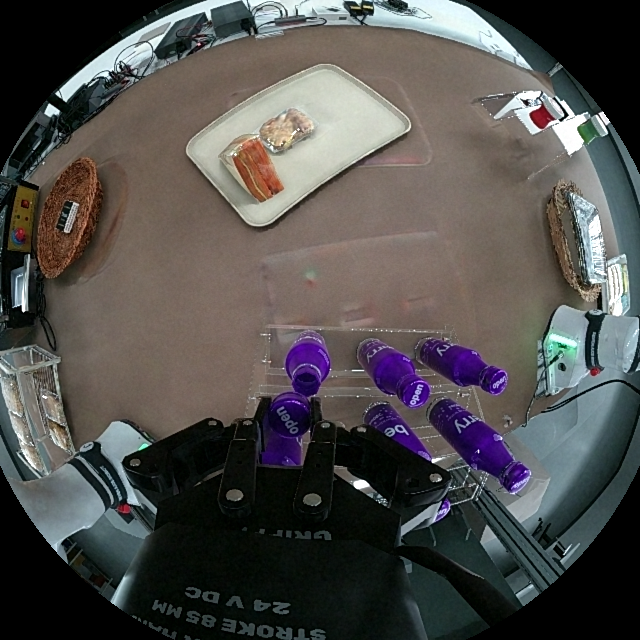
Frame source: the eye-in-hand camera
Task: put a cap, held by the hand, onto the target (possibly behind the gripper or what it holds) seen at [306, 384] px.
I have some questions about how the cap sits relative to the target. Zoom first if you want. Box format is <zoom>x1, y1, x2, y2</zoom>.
<zoom>240, 350, 350, 460</zoom>
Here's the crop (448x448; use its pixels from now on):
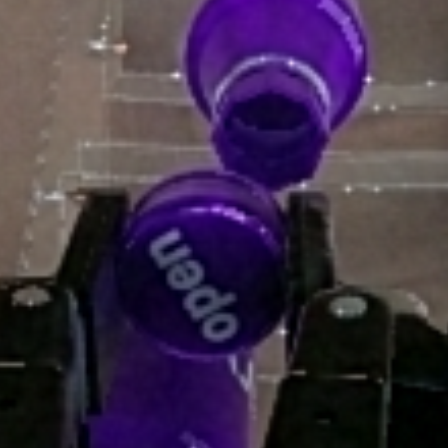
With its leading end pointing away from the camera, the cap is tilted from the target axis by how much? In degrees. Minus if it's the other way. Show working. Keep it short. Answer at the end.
If it were straight, the cap would be seen about 26° from end-on
It's seen about 19° from end-on
Its back end leans 26 - 19 = 7° toward the camera, so its leading end points away from the camera
=> +7
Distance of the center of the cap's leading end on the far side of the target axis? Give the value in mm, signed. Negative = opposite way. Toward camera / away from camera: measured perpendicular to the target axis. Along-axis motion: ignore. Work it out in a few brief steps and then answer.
Leading end at (209, 248), target at (270, 139)
Gap along the axis ≈ 36.2 mm
Pushed straight on, it lands at (223, 173)
Its miss has a component of 39.5 px away from the camera
Scale that way ≈ 4.52 px/mm
Offset = 39.5 / 4.52 = 8.7 mm
=> +8.7
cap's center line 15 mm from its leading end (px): (202, 279)
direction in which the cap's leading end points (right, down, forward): [-0.04, 0.05, 1.00]
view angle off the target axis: 20 deg
